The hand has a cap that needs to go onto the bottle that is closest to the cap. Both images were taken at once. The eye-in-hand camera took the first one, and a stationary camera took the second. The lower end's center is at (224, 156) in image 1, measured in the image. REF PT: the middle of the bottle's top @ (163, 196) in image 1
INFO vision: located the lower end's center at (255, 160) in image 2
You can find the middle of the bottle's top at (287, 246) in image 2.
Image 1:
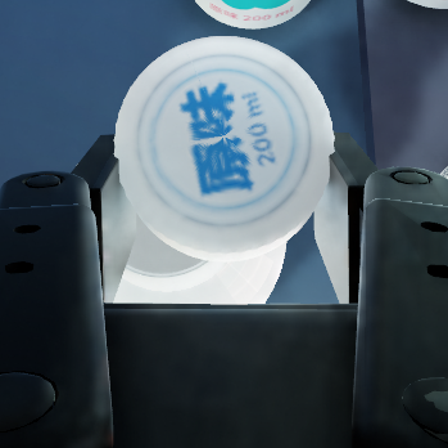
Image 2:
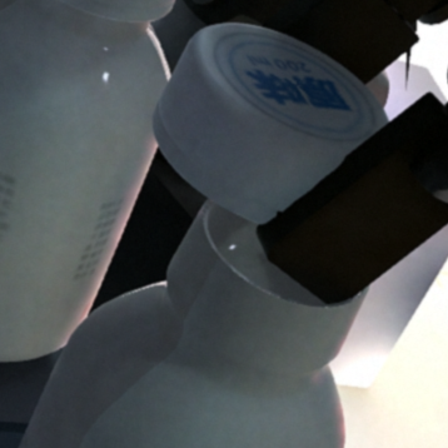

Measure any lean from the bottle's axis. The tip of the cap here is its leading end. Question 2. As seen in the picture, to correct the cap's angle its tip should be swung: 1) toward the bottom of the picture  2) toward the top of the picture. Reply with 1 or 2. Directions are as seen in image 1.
1
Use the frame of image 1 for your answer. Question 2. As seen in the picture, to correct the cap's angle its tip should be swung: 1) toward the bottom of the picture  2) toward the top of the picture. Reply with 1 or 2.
1
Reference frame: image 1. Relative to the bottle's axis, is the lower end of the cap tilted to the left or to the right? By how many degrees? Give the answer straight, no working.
right, 0.8°
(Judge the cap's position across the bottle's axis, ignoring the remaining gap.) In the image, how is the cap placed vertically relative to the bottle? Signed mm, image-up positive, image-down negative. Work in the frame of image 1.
+6 mm
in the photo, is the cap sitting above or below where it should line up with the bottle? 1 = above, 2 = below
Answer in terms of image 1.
1
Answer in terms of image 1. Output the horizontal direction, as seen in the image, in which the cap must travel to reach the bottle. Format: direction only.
left
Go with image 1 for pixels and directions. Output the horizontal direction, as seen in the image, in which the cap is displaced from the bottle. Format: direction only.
right
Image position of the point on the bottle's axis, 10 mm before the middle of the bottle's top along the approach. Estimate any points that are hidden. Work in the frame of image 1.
(159, 187)
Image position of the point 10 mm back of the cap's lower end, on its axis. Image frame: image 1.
(223, 145)
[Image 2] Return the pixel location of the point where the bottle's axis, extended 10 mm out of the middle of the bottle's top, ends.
(310, 202)
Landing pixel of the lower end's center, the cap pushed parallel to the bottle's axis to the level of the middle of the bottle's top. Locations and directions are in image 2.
(237, 197)
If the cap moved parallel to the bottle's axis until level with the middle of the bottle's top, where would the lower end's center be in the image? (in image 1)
(223, 165)
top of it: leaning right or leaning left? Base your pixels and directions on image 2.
right
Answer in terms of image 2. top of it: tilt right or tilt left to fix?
left
